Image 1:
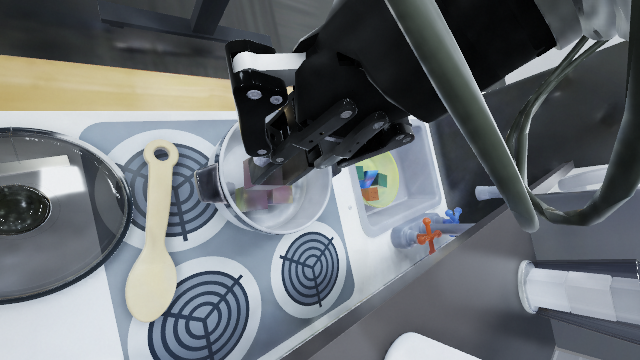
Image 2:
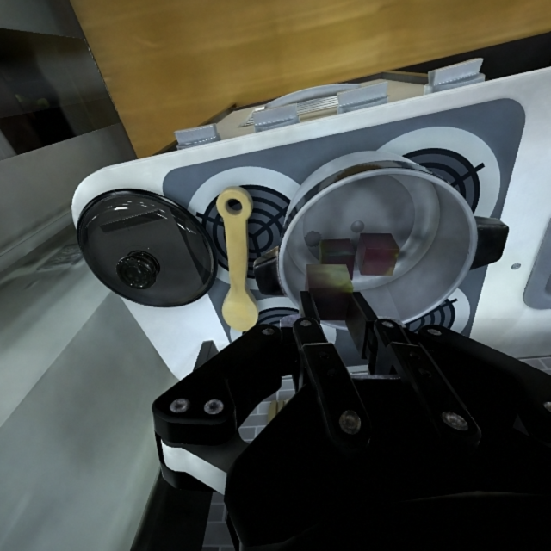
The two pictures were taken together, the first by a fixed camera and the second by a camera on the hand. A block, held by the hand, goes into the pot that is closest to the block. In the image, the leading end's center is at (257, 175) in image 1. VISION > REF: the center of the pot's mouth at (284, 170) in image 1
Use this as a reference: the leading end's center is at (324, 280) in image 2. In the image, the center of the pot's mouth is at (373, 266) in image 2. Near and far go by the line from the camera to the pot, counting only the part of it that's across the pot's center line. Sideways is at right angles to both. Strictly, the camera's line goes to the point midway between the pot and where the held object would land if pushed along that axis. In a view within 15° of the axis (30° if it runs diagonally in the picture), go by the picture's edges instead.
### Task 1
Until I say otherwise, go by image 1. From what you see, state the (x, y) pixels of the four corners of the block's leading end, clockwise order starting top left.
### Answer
(242, 160), (269, 162), (270, 189), (244, 189)
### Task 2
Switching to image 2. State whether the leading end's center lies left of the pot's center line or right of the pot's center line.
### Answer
Left
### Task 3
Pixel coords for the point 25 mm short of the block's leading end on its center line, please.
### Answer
(329, 304)
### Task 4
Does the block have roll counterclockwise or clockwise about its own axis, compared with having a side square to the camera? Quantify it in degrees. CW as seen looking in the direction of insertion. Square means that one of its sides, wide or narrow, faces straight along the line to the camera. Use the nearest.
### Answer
Clockwise, 13°
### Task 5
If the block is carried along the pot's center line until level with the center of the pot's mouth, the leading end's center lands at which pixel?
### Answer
(323, 275)
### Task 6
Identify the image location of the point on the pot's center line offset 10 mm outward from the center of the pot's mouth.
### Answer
(376, 275)
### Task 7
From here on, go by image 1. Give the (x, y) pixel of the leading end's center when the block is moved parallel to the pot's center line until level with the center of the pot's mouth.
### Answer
(254, 176)
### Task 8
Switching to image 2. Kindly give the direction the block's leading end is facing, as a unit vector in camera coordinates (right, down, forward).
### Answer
[0.03, -0.57, 0.82]
